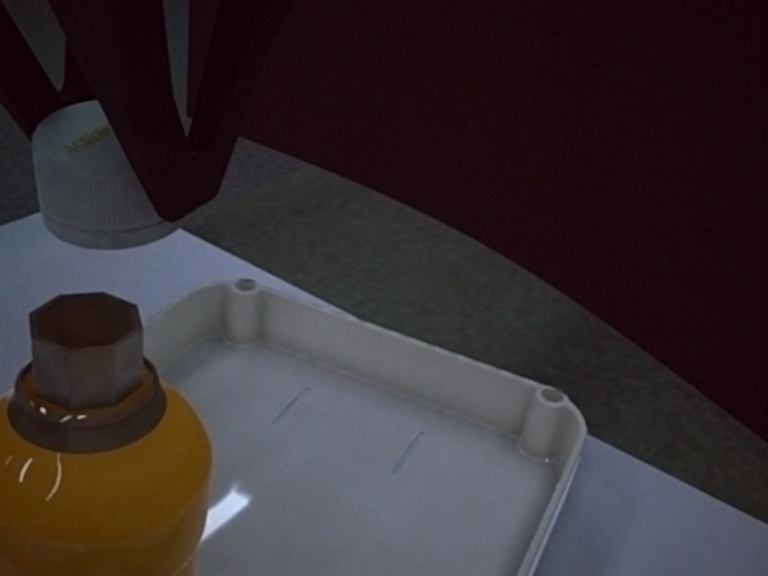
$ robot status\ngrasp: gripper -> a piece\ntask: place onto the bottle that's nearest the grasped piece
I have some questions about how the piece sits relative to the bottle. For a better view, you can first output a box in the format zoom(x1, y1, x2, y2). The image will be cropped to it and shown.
zoom(0, 40, 340, 380)
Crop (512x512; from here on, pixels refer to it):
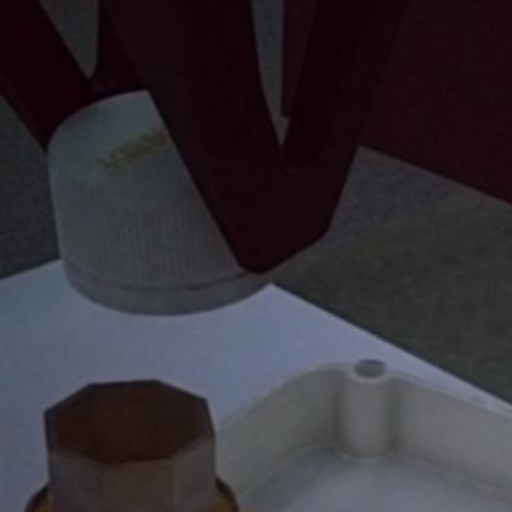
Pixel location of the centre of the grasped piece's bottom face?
(178, 256)
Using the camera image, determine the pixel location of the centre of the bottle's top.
(129, 422)
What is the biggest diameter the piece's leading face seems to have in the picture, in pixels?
227 px
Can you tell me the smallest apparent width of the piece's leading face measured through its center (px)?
115 px
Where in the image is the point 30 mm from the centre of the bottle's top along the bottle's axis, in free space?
(123, 243)
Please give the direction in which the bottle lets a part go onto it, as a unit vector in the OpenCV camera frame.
[-0.13, 0.85, 0.51]
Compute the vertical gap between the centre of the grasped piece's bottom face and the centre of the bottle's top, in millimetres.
28.1 mm
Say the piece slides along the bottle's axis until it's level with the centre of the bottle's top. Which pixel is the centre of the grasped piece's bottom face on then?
(180, 421)
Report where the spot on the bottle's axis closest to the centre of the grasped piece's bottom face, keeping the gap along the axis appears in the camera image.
(123, 255)
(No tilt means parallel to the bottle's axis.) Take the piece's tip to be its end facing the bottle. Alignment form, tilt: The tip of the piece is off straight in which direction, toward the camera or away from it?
The tip is off straight by 4° away from the camera.
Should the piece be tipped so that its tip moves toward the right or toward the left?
Its tip should move toward the left.
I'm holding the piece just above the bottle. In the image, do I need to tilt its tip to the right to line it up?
No
